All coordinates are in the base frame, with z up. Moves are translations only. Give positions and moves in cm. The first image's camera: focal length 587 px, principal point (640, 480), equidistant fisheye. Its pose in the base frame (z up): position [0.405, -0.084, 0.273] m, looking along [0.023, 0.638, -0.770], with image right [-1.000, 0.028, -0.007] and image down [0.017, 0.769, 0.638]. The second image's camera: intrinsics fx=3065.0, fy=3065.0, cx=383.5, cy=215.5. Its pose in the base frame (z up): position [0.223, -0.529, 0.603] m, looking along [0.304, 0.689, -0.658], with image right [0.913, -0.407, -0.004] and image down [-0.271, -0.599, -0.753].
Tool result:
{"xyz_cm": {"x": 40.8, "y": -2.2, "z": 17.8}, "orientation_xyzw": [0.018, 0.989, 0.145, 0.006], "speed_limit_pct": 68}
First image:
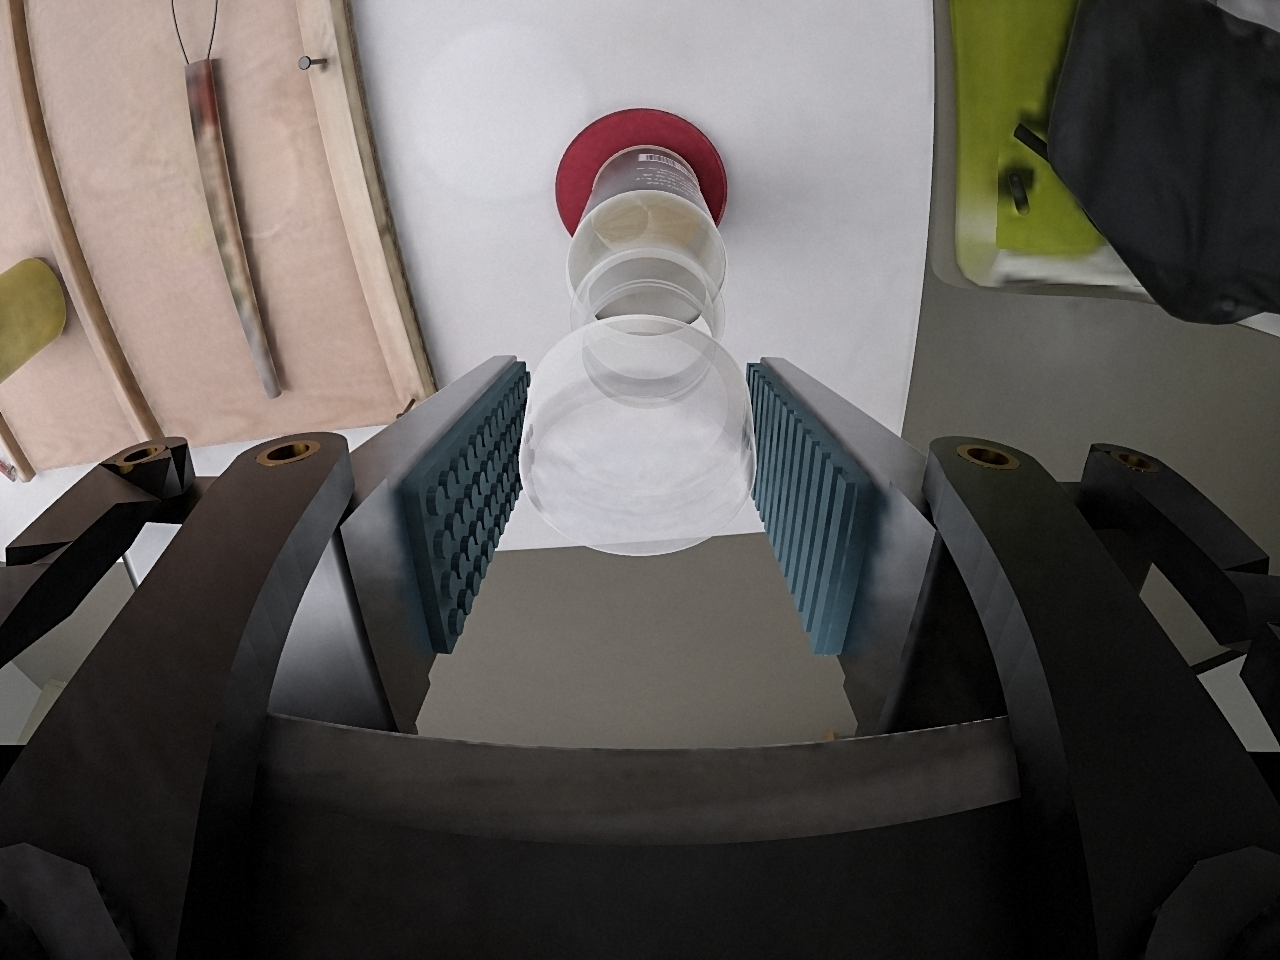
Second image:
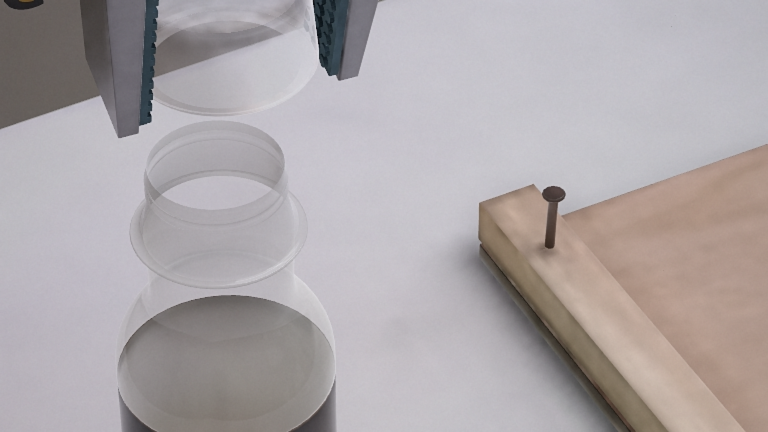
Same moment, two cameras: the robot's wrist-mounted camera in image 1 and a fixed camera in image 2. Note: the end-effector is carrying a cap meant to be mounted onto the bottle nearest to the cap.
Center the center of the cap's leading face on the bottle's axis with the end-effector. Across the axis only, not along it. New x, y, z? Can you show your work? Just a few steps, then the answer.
Now at {"x": 40.8, "y": -2.2, "z": 17.8}
Move by {"x": -0.2, "y": 0.5, "z": 0.0}
x: 40.8 - 0.2 = 40.6
y: -2.2 + 0.5 = -1.7
z: 17.8 + 0.0 = 17.8
Answer: {"x": 40.6, "y": -1.7, "z": 17.8}
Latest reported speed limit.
68%
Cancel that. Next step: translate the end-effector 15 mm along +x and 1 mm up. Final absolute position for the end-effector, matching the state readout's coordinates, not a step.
{"x": 42.3, "y": -2.2, "z": 17.9}
